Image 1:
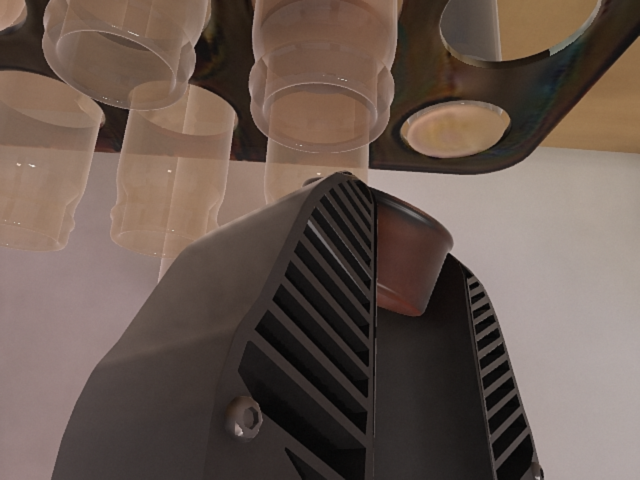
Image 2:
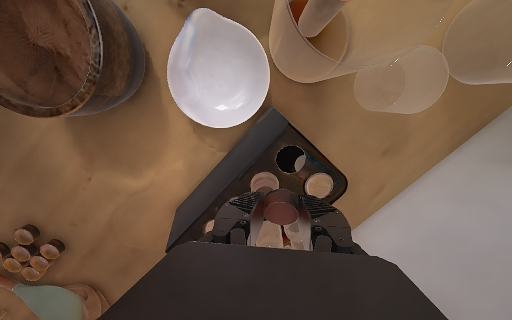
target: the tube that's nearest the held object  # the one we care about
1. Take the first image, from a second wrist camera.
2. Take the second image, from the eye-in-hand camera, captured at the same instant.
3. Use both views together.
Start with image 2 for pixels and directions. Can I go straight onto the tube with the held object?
Not yet. Swing the held object's rear end 10 degrees right and 19 degrees to the near side, pivoting on its leading end. Shift the held object 14 mm left and 2 mm to the far side. Then guide it straight on.
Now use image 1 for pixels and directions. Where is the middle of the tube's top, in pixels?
[319, 121]
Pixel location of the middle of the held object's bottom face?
[376, 215]
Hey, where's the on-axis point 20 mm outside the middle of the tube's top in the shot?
[313, 220]
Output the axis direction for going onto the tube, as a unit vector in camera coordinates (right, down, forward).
[0.05, -0.95, 0.32]
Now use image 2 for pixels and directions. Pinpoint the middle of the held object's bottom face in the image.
[281, 201]
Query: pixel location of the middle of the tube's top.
[265, 196]
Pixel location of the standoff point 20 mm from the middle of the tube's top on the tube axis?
[266, 207]
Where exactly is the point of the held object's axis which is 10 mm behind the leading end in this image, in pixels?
[281, 209]
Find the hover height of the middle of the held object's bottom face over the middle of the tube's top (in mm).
15
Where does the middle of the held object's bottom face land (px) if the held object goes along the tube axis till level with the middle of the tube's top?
[280, 193]
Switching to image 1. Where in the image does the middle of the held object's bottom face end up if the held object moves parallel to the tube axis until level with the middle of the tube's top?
[377, 145]
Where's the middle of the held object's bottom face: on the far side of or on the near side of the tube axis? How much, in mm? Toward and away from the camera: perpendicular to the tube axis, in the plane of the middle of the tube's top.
8 mm to the far side
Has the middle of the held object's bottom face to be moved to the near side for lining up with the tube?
Yes
